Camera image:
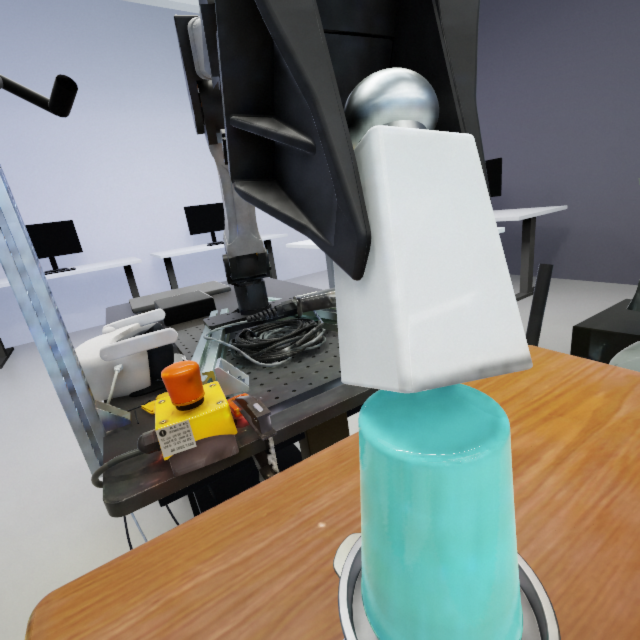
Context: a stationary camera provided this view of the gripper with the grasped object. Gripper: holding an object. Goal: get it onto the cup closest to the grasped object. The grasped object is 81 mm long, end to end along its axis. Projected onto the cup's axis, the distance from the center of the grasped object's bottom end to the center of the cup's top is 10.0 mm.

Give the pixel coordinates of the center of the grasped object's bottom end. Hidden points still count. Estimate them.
(427, 377)

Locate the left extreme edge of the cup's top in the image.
(359, 408)

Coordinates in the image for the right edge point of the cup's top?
(508, 413)

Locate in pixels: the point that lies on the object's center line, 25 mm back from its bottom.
(413, 282)

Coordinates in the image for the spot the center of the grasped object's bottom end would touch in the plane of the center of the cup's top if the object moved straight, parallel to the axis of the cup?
(428, 410)

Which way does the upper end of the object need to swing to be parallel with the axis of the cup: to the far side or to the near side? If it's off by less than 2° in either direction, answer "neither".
near side

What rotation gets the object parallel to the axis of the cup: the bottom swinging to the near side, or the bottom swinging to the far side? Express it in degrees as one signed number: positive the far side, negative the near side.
20.7

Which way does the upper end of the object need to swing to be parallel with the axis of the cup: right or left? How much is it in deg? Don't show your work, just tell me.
6.1° right

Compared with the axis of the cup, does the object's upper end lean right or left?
left

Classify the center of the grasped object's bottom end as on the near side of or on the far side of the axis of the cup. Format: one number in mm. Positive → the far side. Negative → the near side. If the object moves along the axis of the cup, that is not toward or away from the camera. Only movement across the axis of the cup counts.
0.0

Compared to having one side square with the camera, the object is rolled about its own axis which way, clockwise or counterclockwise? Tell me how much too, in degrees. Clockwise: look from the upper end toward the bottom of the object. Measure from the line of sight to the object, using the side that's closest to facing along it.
35.4° counterclockwise
